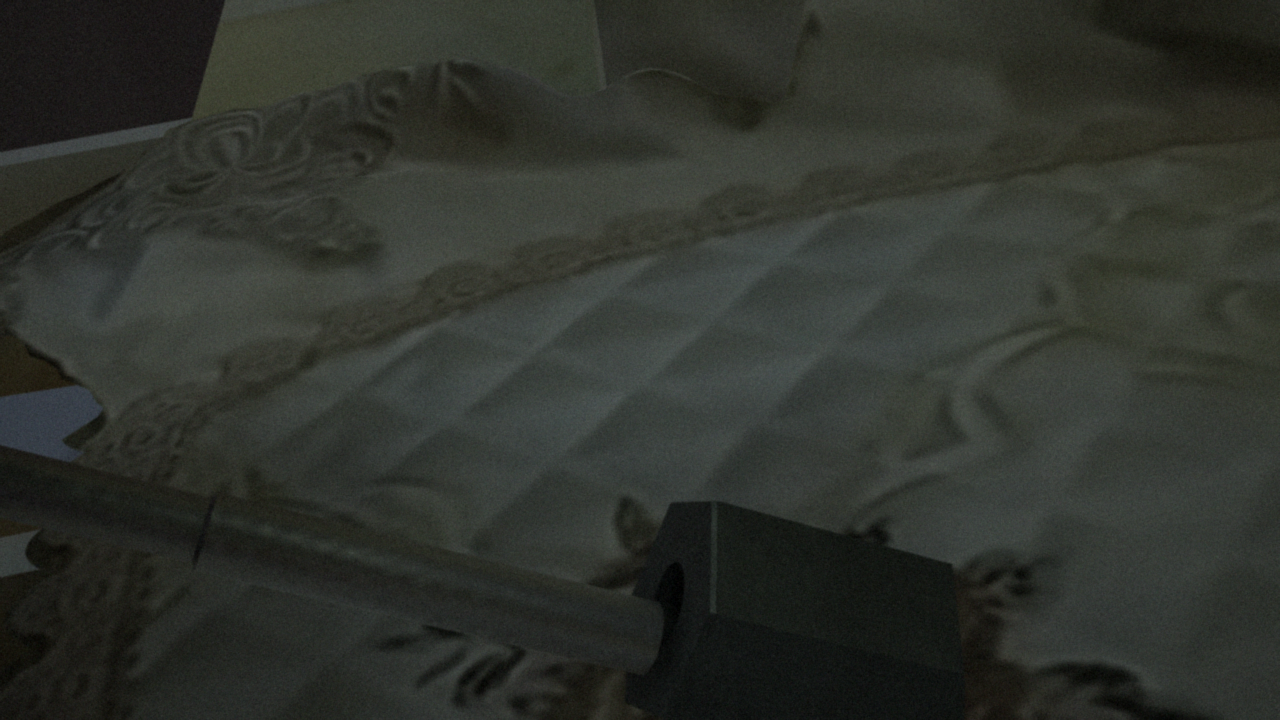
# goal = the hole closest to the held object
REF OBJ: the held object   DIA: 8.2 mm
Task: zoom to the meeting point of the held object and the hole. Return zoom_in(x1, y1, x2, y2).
zoom_in(450, 320, 850, 720)
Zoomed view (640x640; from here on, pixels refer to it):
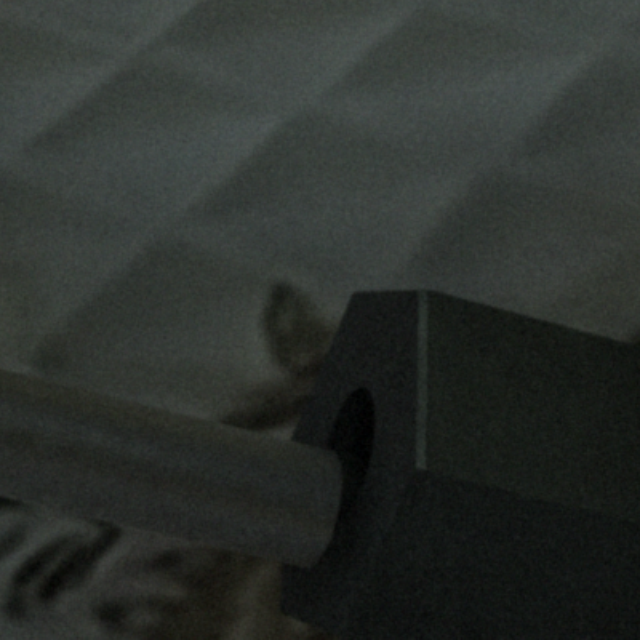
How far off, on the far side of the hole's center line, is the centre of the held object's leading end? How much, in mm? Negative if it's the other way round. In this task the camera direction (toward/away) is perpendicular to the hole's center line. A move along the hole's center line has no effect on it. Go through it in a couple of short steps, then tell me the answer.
Leading end at (318, 509), hole at (347, 454)
Gap along the axis ≈ 2.6 mm
Pushed straight in, it lands at (352, 517)
Its miss has a component of 19.5 px towards the camera
Scale that way ≈ 4.68 px/mm
Offset = 19.5 / 4.68 = 4.2 mm
Answer: -4.2
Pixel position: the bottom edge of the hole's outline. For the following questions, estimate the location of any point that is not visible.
(331, 524)
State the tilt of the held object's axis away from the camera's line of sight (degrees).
71
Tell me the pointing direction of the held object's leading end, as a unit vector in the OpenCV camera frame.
[0.92, 0.28, 0.28]
